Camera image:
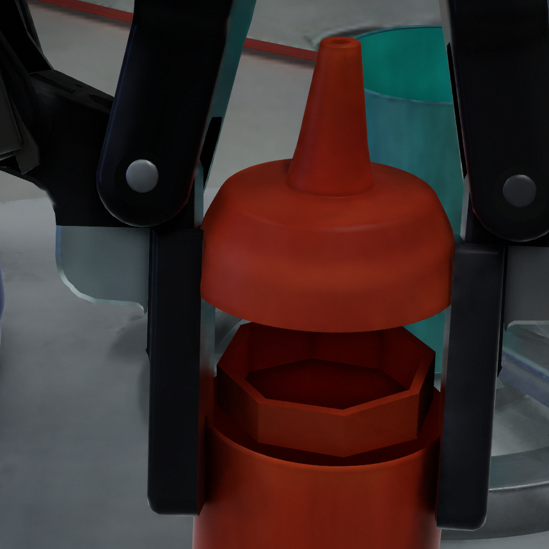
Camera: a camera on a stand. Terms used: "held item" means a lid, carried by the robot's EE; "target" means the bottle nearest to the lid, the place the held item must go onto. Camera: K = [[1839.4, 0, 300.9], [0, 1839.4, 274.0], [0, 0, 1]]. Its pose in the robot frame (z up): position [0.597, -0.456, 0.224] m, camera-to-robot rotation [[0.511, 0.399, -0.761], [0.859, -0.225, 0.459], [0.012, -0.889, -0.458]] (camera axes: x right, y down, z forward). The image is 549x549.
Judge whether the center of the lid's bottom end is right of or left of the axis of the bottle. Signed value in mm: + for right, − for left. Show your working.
Leading end at (325, 281), bottle at (327, 358)
Gap along the axis ≈ 11.6 mm
Pushed straight on, it lands at (323, 358)
Its miss has a component of 4.1 px left
Scale that way ≈ 7.45 px/mm
Offset = 4.1 / 7.45 = 0.6 mm
Answer: -0.6
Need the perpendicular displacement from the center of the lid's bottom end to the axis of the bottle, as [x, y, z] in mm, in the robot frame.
[0.2, 0.5, 0.0]
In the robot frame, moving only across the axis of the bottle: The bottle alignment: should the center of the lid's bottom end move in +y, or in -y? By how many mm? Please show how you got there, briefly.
Move right ≈ 0.6 mm, along [0.53, 0.85, 0.00]
Move away from the camera ≈ 0.1 mm, along [-0.85, 0.53, 0.00]
y: 0.6 × 0.85 + 0.1 × 0.53 = 0.6 mm
Answer: +y, 0.6 mm
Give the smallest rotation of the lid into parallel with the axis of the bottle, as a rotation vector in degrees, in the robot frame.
[3, 4, 0]
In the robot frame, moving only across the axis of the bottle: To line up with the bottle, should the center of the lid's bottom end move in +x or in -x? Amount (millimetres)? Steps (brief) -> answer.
Move right ≈ 0.6 mm, along [0.53, 0.85, 0.00]
Move away from the camera ≈ 0.1 mm, along [-0.85, 0.53, 0.00]
x: 0.6 × 0.53 + 0.1 × -0.85 = 0.2 mm
Answer: +x, 0.2 mm
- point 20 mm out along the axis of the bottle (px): (330, 223)
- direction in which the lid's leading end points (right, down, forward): [-0.02, 0.92, 0.38]
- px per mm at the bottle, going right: 7.5
